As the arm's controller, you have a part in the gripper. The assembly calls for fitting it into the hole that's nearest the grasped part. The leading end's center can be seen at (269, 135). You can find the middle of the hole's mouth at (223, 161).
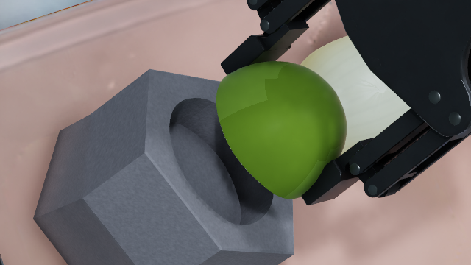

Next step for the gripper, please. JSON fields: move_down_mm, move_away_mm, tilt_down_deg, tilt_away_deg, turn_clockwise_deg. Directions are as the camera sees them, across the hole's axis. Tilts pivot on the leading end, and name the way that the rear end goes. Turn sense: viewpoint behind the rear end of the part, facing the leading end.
{"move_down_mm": -2.0, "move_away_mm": 3.4, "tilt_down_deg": 0, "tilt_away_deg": 1, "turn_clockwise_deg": 0}
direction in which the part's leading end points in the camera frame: [-0.69, 0.50, 0.52]
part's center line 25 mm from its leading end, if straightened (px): (319, 100)
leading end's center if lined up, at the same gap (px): (269, 128)
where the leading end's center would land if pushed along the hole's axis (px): (222, 168)
